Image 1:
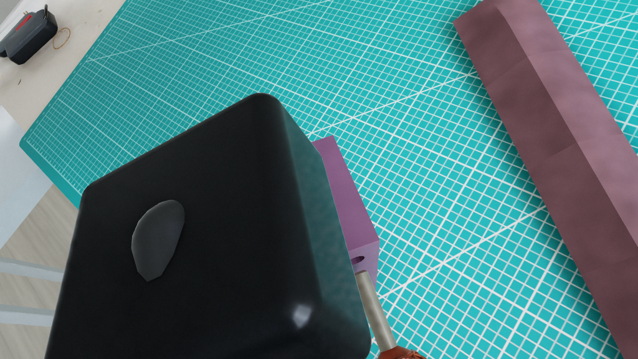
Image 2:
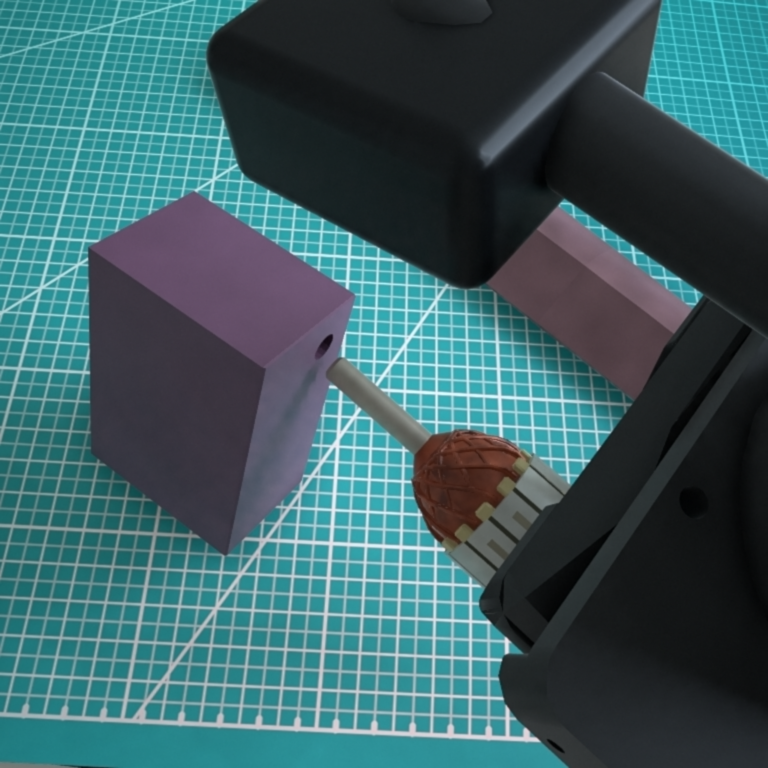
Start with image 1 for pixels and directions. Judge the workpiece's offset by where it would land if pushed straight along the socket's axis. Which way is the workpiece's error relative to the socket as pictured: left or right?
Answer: Left

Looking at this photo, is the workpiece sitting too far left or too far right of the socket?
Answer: It's sitting too far left.

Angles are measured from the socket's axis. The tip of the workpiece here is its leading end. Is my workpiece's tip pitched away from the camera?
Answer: No.

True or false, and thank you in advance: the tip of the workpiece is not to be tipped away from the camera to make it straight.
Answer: False

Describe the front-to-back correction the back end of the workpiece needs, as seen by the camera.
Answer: Leaning toward the camera

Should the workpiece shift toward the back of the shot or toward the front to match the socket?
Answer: Toward the front

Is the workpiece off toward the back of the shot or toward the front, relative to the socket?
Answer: Toward the back
